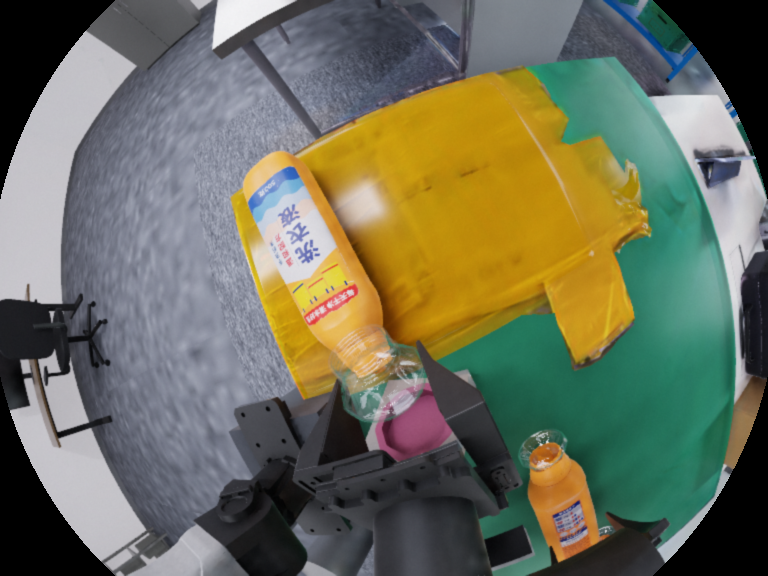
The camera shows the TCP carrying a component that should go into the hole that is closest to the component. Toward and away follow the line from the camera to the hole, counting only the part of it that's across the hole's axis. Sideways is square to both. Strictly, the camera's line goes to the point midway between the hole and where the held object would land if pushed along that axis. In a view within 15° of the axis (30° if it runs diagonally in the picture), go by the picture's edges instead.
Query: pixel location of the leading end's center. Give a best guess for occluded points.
[387, 386]
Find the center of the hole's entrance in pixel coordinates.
[413, 420]
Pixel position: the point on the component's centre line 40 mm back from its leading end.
[357, 350]
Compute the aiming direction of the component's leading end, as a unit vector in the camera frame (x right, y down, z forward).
[0.47, 0.78, 0.41]
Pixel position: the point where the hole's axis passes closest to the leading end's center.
[374, 381]
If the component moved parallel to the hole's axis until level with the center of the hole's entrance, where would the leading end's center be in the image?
[425, 425]
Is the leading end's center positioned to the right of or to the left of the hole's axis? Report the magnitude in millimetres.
Right, 3.9 mm
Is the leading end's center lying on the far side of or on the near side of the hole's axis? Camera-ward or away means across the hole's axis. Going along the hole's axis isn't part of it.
Near side
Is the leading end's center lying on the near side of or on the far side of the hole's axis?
Near side
